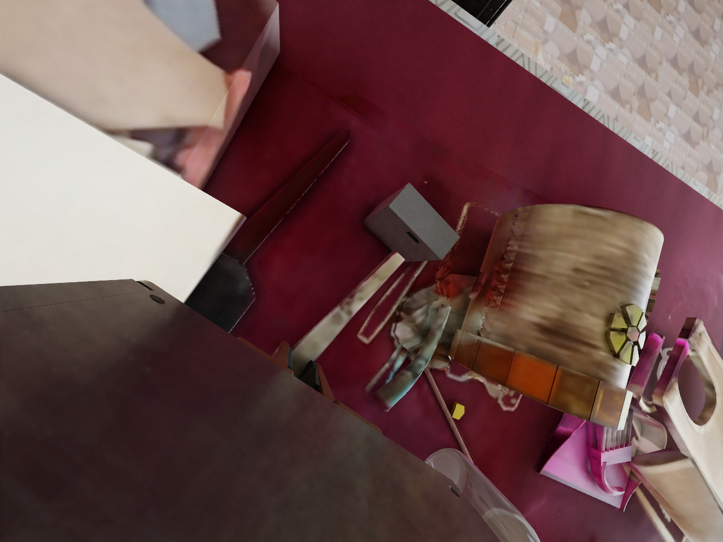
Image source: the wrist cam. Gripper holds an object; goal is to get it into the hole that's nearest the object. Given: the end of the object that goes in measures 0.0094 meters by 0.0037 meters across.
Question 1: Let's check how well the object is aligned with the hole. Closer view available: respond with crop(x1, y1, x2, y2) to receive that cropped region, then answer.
crop(350, 210, 460, 320)
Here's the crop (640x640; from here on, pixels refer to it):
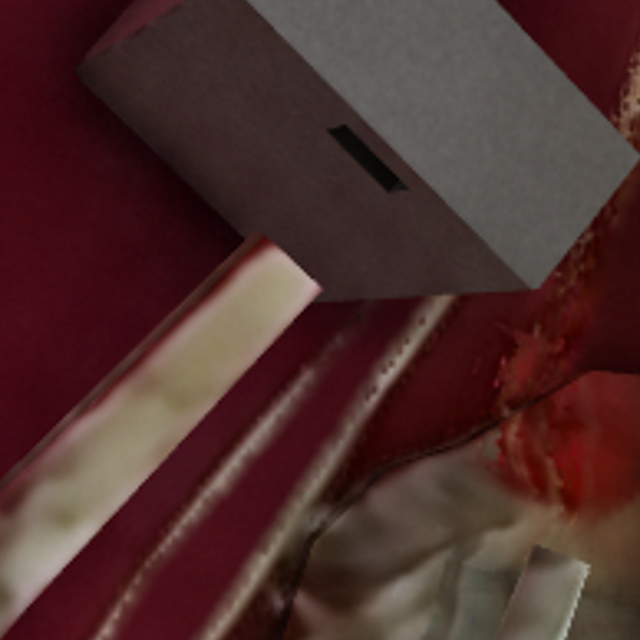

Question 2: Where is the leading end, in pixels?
(289, 258)

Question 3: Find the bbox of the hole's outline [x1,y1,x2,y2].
[325, 124, 409, 193]

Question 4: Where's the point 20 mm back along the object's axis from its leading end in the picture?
(159, 394)

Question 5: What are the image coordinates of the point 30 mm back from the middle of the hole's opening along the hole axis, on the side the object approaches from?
(205, 354)

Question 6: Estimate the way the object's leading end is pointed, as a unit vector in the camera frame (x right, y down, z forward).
[0.68, -0.73, -0.08]

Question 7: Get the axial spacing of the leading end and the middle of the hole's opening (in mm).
19

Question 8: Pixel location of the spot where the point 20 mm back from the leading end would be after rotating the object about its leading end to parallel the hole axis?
(171, 400)

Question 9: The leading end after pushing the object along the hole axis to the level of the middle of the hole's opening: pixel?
(394, 131)

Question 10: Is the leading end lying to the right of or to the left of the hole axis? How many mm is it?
0 mm

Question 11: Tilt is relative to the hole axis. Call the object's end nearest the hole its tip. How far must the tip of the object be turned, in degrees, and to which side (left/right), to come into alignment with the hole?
4 degrees, left

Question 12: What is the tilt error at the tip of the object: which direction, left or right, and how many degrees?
Right, 4°

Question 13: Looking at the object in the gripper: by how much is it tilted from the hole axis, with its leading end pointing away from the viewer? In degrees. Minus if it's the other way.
-15

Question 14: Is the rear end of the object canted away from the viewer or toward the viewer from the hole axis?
Away

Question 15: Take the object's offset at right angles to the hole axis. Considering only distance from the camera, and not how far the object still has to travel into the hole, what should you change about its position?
Move it farther from the camera

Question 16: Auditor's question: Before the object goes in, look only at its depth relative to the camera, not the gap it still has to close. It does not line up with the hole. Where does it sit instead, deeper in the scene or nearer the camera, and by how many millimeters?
Nearer the camera, 11 mm
